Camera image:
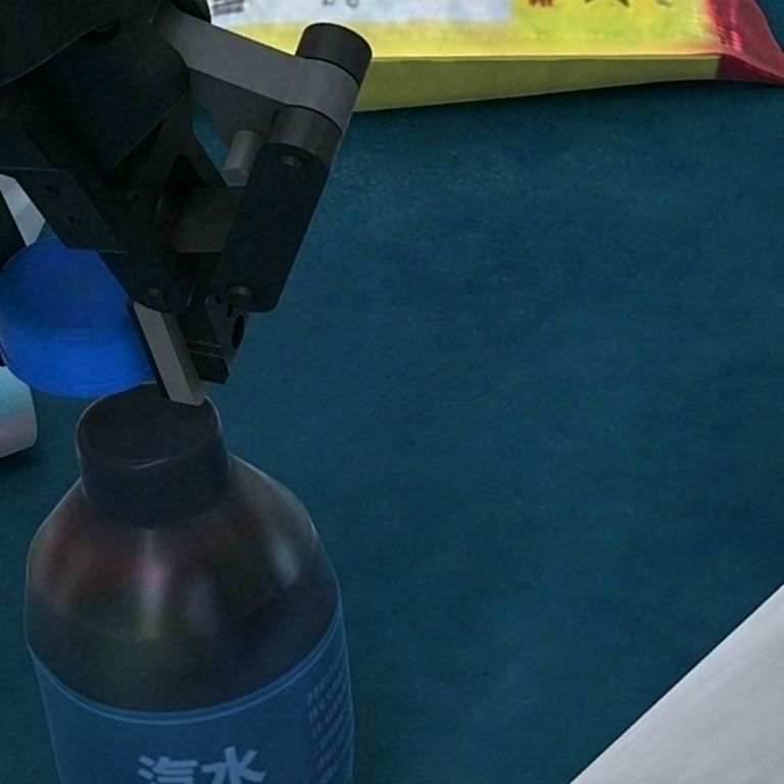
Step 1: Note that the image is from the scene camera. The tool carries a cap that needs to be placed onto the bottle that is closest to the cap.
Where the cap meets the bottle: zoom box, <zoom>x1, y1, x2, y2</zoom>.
<zoom>0, 200, 380, 580</zoom>
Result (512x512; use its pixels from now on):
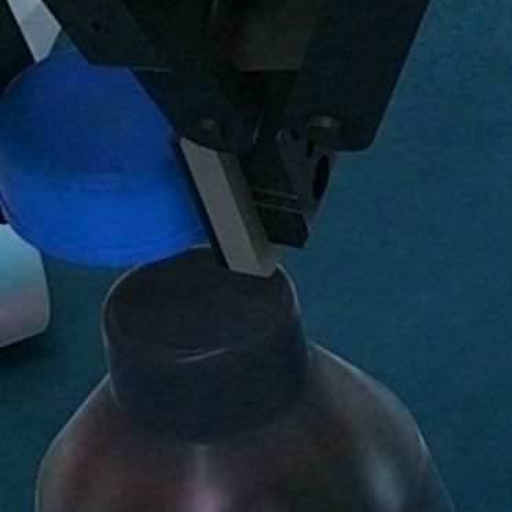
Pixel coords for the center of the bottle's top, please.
(196, 297)
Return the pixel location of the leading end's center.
(122, 190)
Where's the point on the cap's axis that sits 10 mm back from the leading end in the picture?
(116, 134)
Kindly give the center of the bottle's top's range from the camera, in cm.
59.5 cm
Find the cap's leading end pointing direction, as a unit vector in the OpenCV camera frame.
[0.02, 0.78, 0.63]
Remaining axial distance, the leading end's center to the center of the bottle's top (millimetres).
15 mm
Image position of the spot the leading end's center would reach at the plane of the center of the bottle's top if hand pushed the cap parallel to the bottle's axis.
(138, 276)
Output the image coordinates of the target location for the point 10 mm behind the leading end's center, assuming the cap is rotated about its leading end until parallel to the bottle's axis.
(111, 133)
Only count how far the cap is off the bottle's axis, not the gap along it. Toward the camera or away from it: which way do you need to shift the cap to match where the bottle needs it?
Toward
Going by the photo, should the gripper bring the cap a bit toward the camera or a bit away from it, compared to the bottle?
A bit toward the camera, 7 mm.
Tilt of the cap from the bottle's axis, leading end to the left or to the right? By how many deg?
left, 4 deg
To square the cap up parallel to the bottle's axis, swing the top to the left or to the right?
left
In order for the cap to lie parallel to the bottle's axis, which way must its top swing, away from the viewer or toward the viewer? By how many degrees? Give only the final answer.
away, 2 deg
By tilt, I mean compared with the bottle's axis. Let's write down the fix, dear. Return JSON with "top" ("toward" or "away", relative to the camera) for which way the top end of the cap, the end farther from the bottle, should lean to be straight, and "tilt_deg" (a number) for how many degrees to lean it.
{"top": "away", "tilt_deg": 2}
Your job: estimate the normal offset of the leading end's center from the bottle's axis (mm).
11 mm
